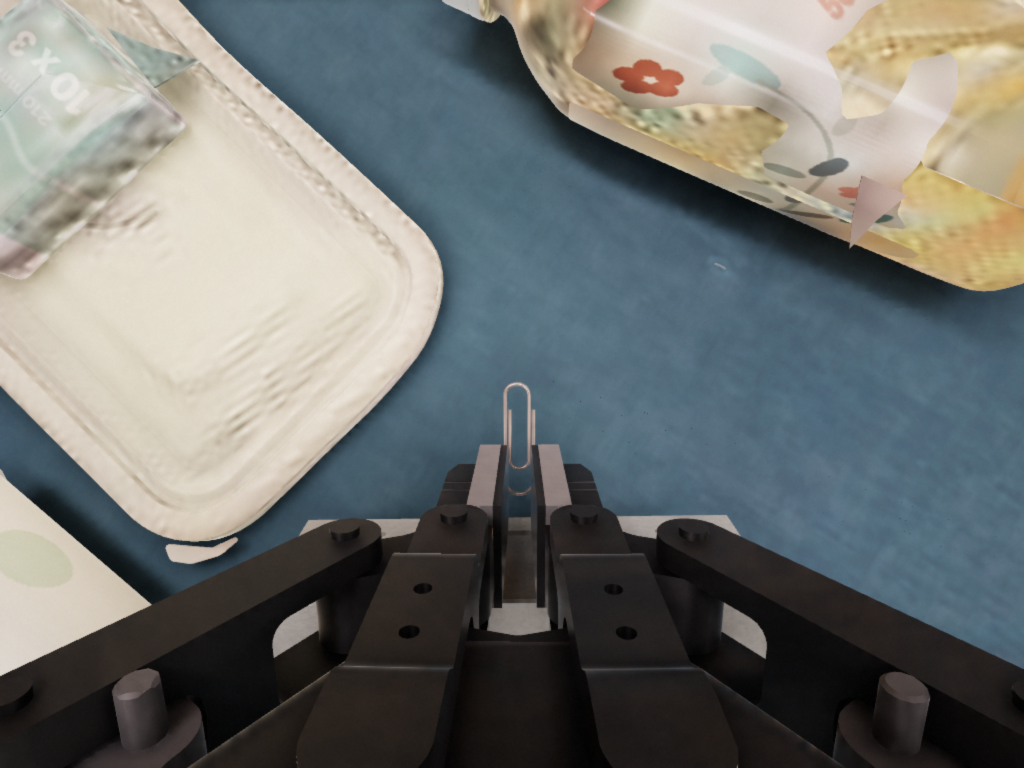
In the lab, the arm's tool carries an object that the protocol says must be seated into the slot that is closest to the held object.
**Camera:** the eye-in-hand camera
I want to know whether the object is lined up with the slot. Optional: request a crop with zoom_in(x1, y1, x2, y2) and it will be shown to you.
zoom_in(430, 350, 640, 560)
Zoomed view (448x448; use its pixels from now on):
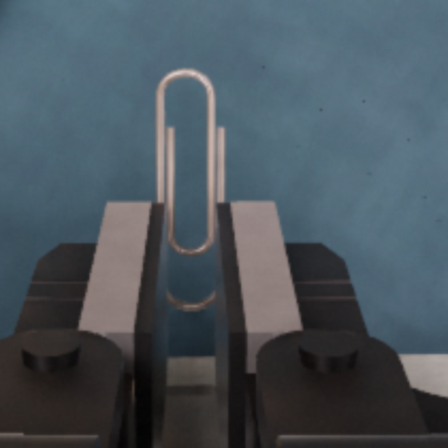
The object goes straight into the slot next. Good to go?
No. Tilt the object's back end 8° nearer to the camera, pivoting on its leading end. Move the object 1.7 mm to the left and 1.6 mm nearer to the camera. Then slide it straight in.
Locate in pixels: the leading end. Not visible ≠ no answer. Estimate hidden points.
[191, 310]
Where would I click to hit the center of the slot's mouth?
[177, 390]
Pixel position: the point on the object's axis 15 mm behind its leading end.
[190, 185]
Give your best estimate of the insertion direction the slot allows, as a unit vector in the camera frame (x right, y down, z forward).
[0.01, 0.96, 0.28]
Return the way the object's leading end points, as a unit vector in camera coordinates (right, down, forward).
[0.01, 0.99, 0.14]
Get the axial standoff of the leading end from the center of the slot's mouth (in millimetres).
9.5
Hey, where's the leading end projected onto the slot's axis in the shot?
[176, 317]
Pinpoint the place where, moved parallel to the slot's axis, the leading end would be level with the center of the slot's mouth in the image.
[191, 383]
